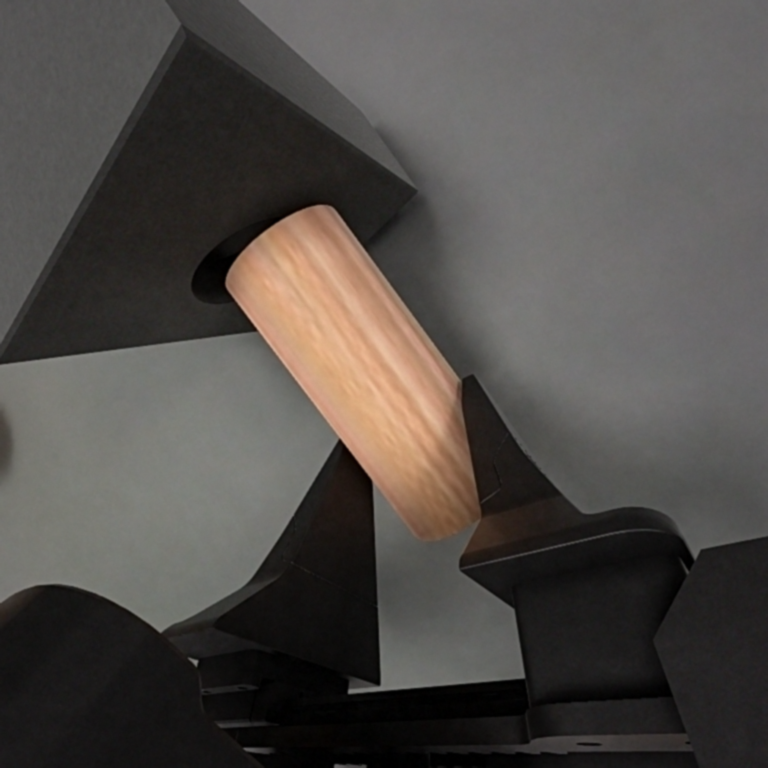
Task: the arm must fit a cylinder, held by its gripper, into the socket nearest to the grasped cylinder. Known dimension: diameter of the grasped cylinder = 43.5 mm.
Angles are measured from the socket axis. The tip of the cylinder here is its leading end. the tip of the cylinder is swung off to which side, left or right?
left
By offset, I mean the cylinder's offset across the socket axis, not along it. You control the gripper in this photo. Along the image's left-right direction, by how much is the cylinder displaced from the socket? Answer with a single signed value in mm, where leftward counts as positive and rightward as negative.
-10.3 mm
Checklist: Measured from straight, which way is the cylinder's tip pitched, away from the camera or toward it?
The tip is pitched 6° toward the camera.
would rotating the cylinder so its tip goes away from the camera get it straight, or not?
yes
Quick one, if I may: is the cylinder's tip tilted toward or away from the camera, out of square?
Toward
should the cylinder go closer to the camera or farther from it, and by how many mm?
farther from the camera, 5.3 mm
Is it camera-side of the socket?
Yes.
